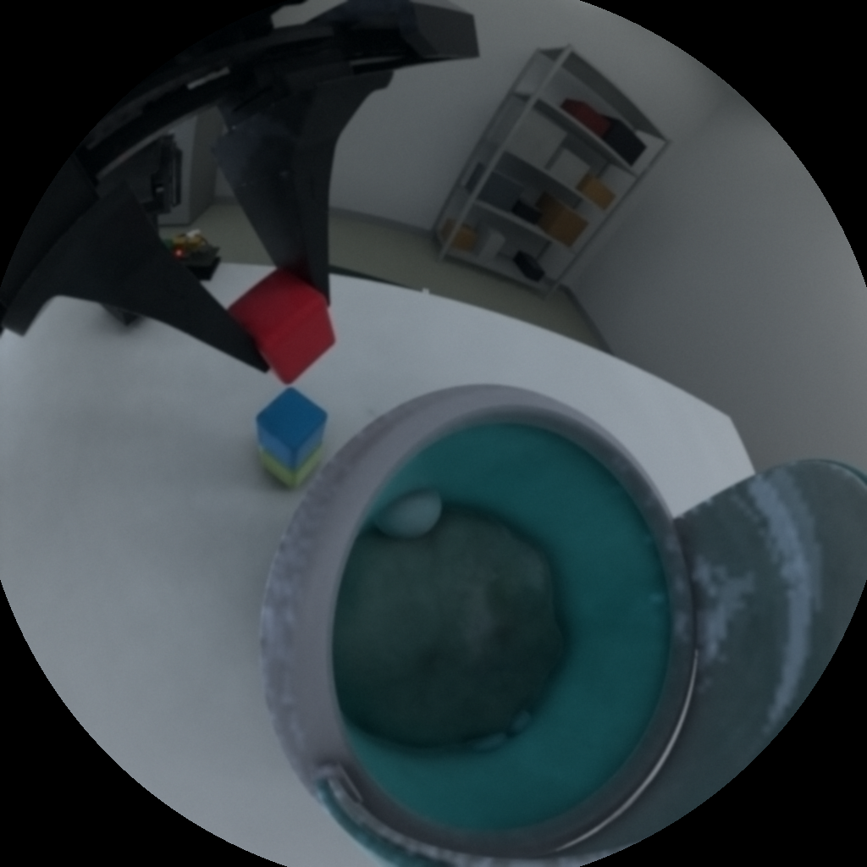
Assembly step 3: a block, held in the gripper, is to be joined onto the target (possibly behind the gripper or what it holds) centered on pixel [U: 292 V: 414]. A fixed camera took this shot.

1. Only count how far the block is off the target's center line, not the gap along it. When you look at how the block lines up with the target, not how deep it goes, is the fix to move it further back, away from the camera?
No
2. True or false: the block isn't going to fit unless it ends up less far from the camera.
True
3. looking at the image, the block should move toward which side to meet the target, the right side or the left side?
the right side
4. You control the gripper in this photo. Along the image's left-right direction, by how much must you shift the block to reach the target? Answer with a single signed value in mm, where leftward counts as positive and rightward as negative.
-2.1 mm
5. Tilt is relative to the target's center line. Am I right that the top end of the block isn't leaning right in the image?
Yes
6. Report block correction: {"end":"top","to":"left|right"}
{"end":"top","to":"right"}
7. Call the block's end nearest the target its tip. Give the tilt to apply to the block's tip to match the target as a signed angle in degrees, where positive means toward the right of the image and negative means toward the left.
-19°
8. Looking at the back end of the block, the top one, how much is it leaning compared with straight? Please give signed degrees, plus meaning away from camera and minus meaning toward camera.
-12°
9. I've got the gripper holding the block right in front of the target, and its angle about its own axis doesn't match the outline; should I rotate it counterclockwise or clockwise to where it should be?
Rotate it 8° counterclockwise.
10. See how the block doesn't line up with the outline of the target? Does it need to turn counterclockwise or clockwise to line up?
counterclockwise
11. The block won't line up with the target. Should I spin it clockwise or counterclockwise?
Spin it 8° counterclockwise.
